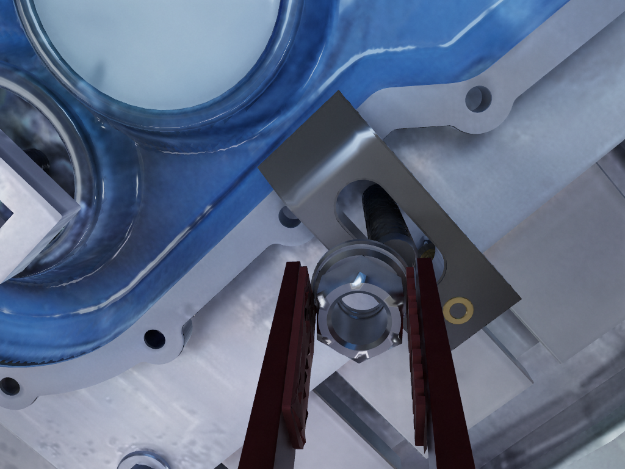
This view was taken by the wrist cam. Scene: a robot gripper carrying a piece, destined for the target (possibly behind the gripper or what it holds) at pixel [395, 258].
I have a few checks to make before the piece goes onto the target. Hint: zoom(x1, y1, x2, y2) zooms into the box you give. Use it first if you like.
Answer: zoom(210, 180, 410, 380)
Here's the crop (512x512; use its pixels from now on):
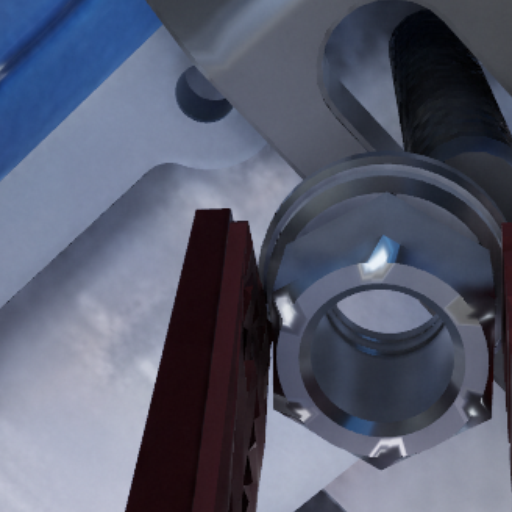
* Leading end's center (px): [388, 275]
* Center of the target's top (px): [474, 200]
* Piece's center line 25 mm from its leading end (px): [381, 361]
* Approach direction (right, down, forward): [0.06, -0.28, 0.96]
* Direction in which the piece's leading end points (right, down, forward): [0.12, -0.26, 0.96]
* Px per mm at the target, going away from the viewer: 7.7
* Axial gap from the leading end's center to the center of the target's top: 2.8 mm
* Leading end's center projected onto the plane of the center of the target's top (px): [387, 267]
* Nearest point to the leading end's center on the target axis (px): [476, 208]

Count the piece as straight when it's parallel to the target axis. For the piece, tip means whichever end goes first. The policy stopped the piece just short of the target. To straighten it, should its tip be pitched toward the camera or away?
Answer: Its tip should be pitched toward the camera.

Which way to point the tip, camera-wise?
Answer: Toward the camera.

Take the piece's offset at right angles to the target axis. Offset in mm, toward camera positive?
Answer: -6.7 mm

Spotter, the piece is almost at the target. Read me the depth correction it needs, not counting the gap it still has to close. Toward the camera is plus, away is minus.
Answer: +6.7 mm

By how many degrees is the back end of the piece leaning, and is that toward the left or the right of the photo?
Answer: 3°, toward the left.

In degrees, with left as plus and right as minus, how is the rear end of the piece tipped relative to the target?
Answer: +3°
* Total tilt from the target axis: 4°
